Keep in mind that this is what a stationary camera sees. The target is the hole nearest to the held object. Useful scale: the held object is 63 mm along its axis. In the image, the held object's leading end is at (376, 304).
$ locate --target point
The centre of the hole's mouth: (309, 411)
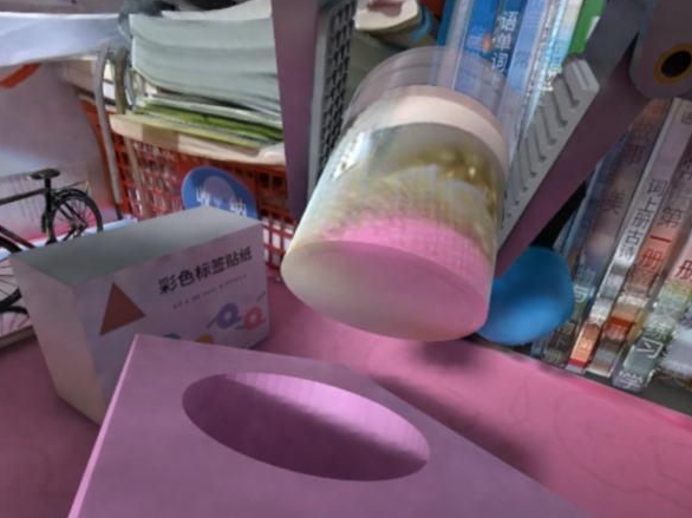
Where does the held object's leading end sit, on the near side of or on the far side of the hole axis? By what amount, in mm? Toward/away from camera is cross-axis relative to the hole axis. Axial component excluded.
far side, 7.2 mm

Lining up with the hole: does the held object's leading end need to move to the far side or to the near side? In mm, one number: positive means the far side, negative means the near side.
-7.2

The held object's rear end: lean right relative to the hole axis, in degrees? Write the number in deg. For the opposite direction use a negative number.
4

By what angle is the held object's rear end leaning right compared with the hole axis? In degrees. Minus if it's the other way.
4

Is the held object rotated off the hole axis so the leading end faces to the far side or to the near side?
near side

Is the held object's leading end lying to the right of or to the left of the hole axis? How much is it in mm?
right, 9.1 mm

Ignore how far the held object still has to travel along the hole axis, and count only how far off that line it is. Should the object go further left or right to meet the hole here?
left
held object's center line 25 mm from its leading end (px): (400, 224)
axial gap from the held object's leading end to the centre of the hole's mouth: 26.8 mm
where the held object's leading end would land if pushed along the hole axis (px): (350, 411)
